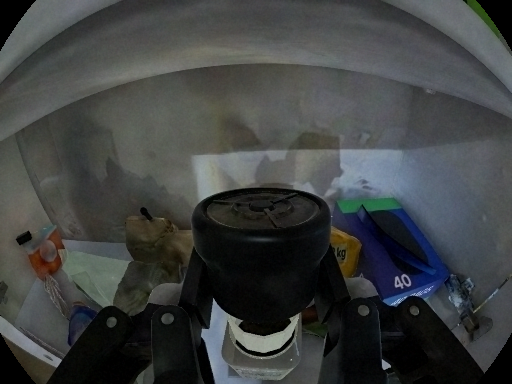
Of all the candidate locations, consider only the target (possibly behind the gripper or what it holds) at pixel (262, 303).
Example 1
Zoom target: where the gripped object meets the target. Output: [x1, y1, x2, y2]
[170, 134, 420, 384]
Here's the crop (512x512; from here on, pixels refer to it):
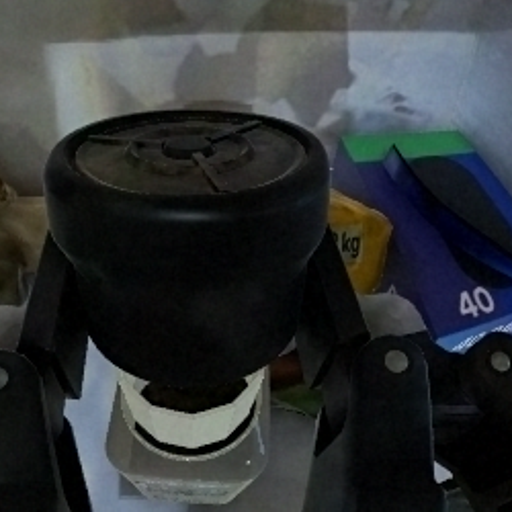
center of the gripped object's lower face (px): (192,306)
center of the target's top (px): (190,346)
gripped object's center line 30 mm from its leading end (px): (190,185)
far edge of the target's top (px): (190,284)
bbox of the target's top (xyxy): [111, 284, 267, 417]
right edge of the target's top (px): (268,343)
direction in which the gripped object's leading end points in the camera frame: [0.03, 0.96, 0.26]
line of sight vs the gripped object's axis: 49°
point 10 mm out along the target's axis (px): (190,328)
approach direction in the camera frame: [0.03, 0.85, 0.53]
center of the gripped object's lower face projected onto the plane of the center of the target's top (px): (192,348)
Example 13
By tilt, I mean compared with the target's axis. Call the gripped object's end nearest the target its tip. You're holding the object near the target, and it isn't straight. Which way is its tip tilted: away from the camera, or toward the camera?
toward
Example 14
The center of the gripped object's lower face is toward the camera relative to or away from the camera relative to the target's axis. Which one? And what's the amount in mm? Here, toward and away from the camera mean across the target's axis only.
toward, 0.8 mm
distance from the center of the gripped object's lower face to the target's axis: 1.0 mm
